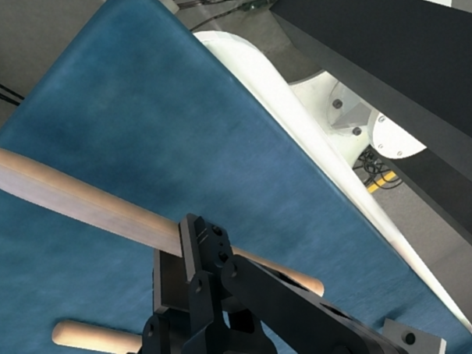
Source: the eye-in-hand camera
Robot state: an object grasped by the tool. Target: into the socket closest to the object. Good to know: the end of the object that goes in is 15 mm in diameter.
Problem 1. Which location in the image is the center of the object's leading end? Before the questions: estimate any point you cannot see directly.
(317, 290)
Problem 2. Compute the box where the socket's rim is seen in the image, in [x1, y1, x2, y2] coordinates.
[401, 330, 415, 345]
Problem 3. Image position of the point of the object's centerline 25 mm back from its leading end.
(296, 282)
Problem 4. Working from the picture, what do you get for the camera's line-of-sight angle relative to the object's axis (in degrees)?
36°
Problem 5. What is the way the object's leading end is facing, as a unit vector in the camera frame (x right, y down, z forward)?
[0.70, 0.44, 0.56]
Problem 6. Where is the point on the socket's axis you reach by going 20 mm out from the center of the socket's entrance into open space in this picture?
(403, 334)
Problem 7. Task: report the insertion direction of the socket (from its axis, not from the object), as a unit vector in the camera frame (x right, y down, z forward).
[0.59, 0.50, 0.63]
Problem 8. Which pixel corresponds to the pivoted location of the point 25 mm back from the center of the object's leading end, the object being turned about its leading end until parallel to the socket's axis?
(301, 280)
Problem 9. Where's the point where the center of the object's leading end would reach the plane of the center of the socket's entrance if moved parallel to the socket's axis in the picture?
(406, 341)
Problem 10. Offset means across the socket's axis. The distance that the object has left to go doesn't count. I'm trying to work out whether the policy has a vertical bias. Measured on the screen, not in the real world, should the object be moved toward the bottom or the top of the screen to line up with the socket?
Top
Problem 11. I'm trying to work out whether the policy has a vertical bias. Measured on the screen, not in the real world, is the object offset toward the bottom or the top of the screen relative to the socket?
Bottom
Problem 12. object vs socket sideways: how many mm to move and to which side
3.0 mm, right
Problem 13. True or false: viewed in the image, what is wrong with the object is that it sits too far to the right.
False
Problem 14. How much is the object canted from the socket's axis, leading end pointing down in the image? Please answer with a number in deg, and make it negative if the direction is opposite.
0
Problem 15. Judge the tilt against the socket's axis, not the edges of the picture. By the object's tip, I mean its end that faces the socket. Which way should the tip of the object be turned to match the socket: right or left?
Left
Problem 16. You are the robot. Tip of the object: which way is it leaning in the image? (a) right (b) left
a
